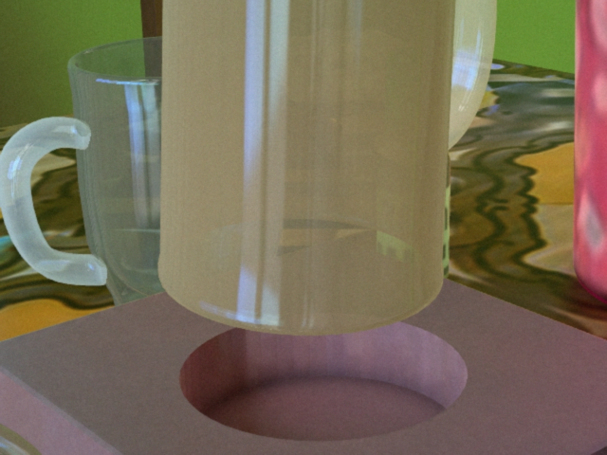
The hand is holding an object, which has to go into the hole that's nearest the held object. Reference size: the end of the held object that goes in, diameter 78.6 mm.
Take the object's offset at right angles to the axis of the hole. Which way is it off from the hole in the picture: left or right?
Left
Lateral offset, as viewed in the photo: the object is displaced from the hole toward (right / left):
Left
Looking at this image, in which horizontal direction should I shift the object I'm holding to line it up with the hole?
To the right.
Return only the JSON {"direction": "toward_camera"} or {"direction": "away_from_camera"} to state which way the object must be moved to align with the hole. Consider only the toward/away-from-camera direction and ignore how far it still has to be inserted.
{"direction": "toward_camera"}
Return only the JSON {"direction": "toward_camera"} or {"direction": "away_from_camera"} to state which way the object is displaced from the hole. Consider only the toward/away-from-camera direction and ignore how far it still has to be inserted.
{"direction": "away_from_camera"}
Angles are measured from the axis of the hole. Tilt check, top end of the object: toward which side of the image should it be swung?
Left
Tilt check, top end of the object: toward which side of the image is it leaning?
Right
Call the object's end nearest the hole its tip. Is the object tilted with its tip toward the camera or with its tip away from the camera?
It's tilted 3° with its tip away from the camera.
